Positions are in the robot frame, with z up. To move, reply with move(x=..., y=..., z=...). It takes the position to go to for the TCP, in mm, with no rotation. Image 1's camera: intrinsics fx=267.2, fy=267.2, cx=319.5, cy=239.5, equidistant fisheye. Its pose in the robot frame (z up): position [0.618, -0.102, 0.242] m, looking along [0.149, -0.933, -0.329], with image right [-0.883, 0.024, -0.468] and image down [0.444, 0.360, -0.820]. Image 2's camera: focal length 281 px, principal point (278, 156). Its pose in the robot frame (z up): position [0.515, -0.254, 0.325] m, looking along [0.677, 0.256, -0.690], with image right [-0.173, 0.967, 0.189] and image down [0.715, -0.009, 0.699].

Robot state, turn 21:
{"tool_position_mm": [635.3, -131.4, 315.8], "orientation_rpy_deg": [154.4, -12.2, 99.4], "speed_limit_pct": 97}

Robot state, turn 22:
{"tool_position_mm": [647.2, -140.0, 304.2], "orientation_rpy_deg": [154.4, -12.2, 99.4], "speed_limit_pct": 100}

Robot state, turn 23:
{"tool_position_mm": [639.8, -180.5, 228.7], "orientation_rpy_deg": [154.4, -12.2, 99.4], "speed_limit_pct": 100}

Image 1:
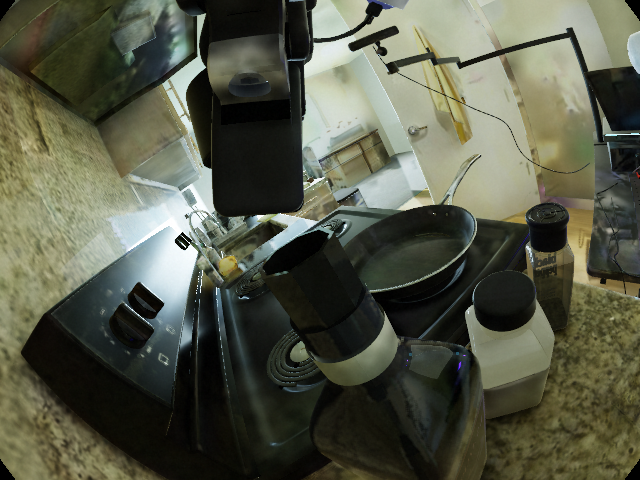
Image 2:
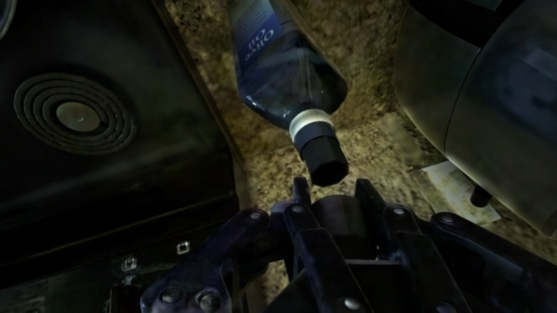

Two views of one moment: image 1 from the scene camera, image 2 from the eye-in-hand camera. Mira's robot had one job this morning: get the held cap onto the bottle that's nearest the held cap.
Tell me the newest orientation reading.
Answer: [154.4, -12.2, 99.4]
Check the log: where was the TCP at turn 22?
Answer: [647.2, -140.0, 304.2]
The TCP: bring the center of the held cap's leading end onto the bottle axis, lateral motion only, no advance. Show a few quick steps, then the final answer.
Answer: Now at [639.8, -180.5, 228.7]
Move by [3.1, 8.6, 0.0]
x: 639.8 + 3.1 = 642.9
y: -180.5 + 8.6 = -171.9
z: 228.7 + 0.0 = 228.7
So: move(x=642.9, y=-171.9, z=228.7)
